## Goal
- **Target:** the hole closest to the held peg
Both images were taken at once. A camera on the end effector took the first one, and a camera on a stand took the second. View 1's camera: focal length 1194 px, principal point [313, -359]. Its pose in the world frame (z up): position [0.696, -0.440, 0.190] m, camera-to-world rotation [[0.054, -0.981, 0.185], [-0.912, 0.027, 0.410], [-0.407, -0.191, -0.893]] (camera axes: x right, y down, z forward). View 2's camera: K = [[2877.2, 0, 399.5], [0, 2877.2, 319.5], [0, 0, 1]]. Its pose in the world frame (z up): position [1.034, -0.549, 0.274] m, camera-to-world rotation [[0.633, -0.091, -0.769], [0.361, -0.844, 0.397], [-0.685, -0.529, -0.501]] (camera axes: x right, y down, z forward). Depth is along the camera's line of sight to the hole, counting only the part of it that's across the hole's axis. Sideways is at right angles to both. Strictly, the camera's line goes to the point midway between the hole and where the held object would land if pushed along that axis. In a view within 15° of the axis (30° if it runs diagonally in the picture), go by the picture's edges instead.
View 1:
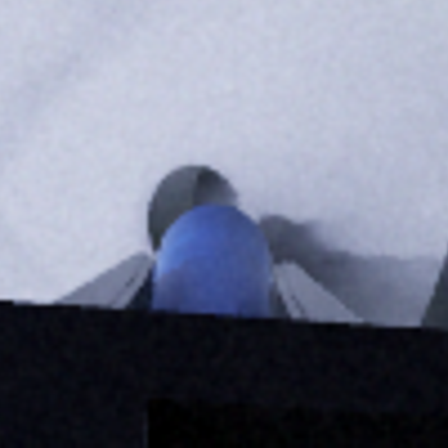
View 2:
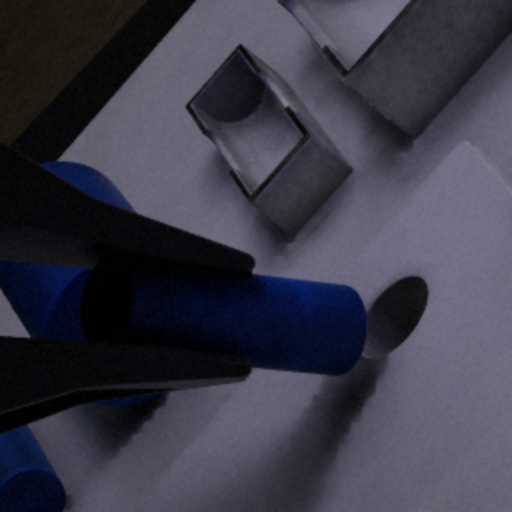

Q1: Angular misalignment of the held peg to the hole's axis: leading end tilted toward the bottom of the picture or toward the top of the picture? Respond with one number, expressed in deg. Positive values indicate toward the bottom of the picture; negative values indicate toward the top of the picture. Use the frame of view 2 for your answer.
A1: -24

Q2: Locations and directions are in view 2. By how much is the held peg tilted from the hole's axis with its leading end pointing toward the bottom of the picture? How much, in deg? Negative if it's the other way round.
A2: -24

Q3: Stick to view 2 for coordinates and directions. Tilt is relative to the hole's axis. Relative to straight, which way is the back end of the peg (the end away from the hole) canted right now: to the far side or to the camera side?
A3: Camera side
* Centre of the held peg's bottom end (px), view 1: [214, 263]
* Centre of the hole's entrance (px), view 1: [196, 226]
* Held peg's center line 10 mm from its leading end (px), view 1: [211, 289]
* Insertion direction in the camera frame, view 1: [0.41, 0.19, 0.89]
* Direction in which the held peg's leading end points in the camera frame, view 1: [-0.05, 0.16, 0.99]
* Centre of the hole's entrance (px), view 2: [392, 316]
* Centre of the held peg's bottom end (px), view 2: [341, 330]
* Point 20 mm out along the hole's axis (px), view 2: [312, 255]
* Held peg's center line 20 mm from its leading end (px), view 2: [247, 320]
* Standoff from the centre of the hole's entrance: 7 mm
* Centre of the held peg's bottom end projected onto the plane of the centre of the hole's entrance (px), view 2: [369, 352]
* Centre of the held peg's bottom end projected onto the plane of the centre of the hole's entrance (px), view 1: [237, 249]
